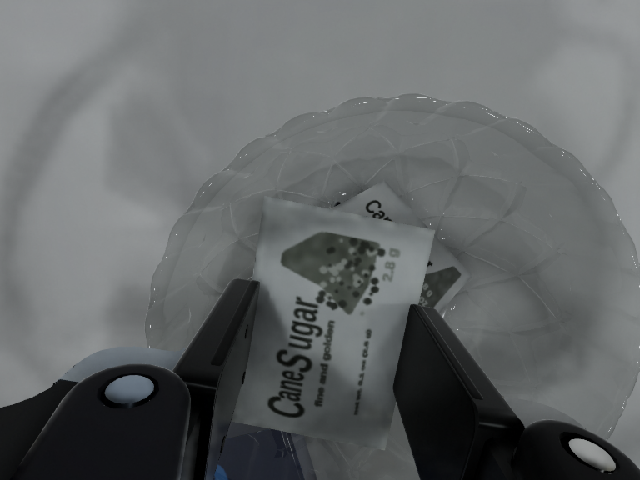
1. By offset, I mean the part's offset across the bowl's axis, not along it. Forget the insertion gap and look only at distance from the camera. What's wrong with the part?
Too close to the camera.
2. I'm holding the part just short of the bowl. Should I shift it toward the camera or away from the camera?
I should shift it away from the camera.
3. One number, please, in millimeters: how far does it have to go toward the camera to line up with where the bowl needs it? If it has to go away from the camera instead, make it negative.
-13.3 mm
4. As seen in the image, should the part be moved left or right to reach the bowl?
Right
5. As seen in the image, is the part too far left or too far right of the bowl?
Too far left
